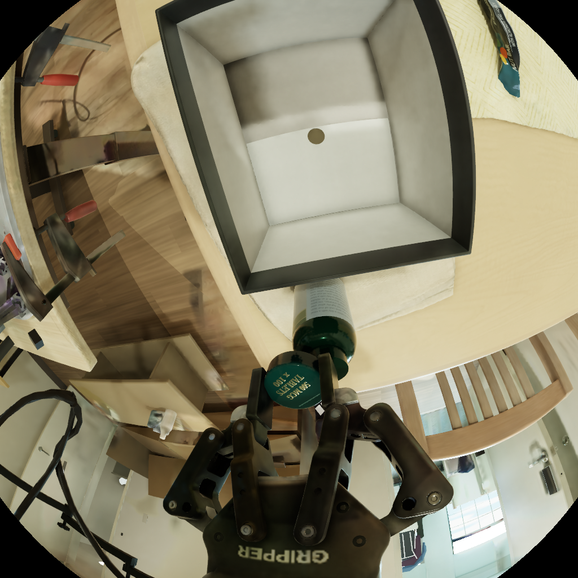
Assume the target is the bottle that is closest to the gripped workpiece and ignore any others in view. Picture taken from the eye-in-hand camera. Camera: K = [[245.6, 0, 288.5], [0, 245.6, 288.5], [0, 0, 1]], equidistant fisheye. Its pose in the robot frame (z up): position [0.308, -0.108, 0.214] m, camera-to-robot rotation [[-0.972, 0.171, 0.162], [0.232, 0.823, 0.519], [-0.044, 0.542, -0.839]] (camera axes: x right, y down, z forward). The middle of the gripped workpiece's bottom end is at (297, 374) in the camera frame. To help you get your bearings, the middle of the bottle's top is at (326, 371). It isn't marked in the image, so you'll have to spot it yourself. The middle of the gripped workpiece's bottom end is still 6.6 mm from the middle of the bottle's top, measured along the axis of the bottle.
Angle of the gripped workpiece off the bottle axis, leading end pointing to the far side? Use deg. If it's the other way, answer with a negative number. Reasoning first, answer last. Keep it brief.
If it were straight, the gripped workpiece would be seen about 53° from end-on
It's seen about 40° from end-on
Its back end leans 53 - 40 = 13° to the near side, so its leading end points to the far side
So: +13
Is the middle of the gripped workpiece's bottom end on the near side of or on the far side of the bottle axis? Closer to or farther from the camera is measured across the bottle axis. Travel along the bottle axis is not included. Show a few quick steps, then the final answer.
Leading end at (297, 374), bottle at (326, 371)
Gap along the axis ≈ 6.6 mm
Pushed straight on, it lands at (297, 367)
Its miss has a component of 4.9 px to the near side
Scale that way ≈ 0.89 px/mm
Offset = 4.9 / 0.89 = 5.5 mm
So: near side
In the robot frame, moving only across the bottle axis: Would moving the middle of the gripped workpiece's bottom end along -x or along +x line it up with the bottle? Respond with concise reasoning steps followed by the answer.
Move right ≈ 20.0 mm, along [-0.99, 0.15, 0.00]
Move to the far side ≈ 5.5 mm, along [0.15, 0.99, 0.00]
x: 20.0 × -0.99 + 5.5 × 0.15 = -19.0 mm
So: -x
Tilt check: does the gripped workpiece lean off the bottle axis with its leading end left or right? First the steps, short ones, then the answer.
Leading end at (297, 374)
10 mm back along its center line: (295, 384)
If it were straight, that would be at (297, 387)
The difference has a component of 1.3 px left
At about 1.59 px/mm, that's 1.3 / 1.59 = 0.8 mm
Its back end leans asin(0.8 / 10) = 5° that way, so its leading end points right
So: right
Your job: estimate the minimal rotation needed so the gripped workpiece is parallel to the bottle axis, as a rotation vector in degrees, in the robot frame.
[-14, -3, 0]
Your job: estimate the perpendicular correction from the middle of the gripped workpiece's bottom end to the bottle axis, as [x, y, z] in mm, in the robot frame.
[-18.9, 8.4, 0.0]
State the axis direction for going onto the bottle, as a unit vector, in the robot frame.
[0.00, 0.00, -1.00]
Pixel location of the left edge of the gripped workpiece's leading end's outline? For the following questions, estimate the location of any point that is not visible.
(268, 373)
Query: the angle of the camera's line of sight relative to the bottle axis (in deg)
52°
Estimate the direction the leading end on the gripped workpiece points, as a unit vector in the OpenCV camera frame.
[0.14, -0.34, 0.93]
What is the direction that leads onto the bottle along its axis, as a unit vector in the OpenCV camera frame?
[0.04, -0.54, 0.84]
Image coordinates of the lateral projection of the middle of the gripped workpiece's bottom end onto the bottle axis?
(327, 378)
